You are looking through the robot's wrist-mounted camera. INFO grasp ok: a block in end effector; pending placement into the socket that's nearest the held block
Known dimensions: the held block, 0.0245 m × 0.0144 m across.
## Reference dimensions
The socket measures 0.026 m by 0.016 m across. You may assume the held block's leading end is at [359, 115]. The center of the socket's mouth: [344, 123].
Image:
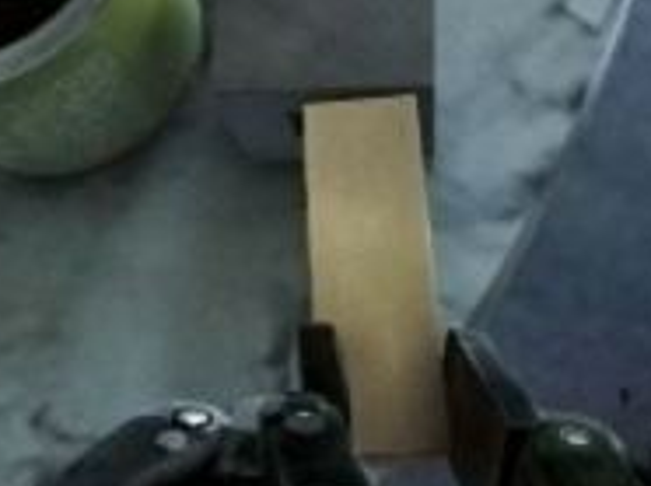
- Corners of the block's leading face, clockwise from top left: [301, 103], [415, 93], [414, 125], [307, 135]
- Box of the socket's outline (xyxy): [285, 108, 400, 136]
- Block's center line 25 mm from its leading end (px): [366, 217]
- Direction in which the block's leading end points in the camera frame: [0.00, -0.92, 0.39]
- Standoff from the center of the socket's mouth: 4 mm
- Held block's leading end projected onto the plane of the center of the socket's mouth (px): [359, 99]

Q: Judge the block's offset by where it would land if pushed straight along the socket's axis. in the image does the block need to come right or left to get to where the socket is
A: left

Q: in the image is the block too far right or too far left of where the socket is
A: too far right

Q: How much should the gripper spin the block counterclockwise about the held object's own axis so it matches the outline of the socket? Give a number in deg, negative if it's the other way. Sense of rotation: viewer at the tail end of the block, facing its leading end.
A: 3

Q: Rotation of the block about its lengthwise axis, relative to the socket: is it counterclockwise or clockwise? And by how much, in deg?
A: 3 deg clockwise

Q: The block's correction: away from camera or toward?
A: Away from the camera.

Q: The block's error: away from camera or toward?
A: Toward the camera.

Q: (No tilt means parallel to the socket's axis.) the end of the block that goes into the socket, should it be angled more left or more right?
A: right

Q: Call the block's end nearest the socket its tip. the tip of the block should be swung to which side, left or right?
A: right

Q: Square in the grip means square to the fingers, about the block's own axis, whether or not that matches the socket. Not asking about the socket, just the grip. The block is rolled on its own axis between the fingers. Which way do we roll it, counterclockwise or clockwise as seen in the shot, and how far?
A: Clockwise, 11°

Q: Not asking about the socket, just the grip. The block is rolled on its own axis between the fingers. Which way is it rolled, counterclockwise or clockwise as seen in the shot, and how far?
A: Counterclockwise, 11°

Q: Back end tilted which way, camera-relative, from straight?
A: Toward the camera.
